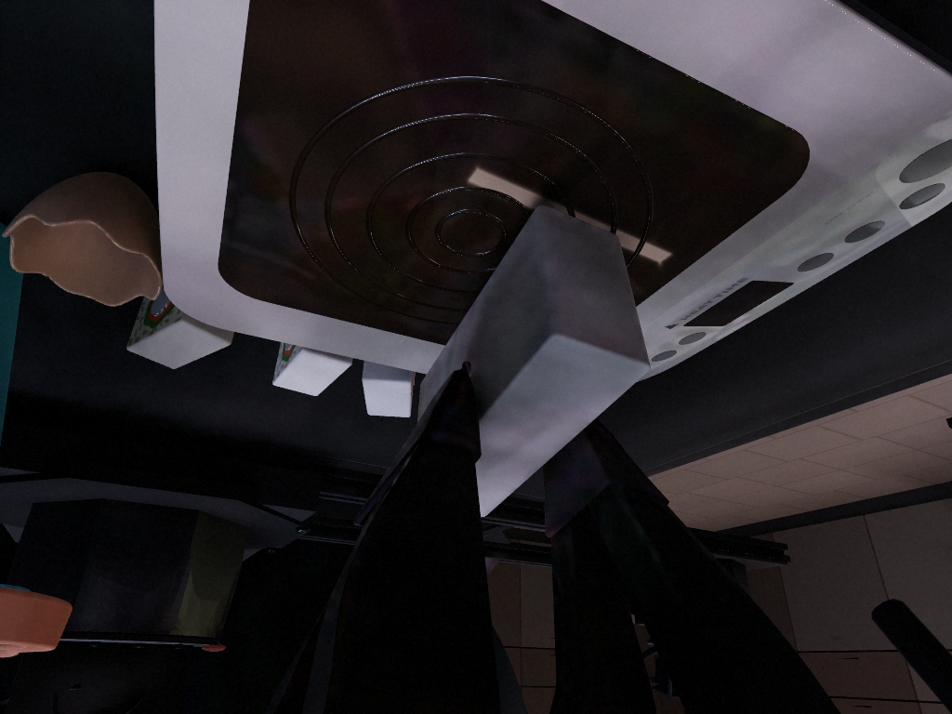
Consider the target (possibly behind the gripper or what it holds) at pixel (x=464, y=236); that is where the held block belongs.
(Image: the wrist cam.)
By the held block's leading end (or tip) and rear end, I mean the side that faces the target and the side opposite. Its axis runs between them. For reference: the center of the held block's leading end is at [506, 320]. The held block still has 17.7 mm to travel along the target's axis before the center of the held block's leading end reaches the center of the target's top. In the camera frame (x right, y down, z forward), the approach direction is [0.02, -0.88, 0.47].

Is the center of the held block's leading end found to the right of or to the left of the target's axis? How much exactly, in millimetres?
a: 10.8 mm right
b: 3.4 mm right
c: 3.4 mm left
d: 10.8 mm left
a
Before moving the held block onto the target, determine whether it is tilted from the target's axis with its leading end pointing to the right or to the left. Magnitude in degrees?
Left, 1 degree
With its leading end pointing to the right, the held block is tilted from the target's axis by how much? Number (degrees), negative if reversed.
-1
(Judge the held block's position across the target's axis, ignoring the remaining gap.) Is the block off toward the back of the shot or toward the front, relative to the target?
Toward the back
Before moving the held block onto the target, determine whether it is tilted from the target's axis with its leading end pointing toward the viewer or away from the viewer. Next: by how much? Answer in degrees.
Away, 12 degrees
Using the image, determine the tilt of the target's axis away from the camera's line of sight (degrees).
50 degrees
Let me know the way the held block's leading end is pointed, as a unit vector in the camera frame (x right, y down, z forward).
[0.00, -0.77, 0.64]
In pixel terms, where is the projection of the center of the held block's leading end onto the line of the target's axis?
[462, 295]
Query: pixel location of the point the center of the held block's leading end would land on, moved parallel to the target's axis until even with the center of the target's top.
[506, 263]
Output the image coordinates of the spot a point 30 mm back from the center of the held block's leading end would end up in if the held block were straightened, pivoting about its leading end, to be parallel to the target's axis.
[506, 433]
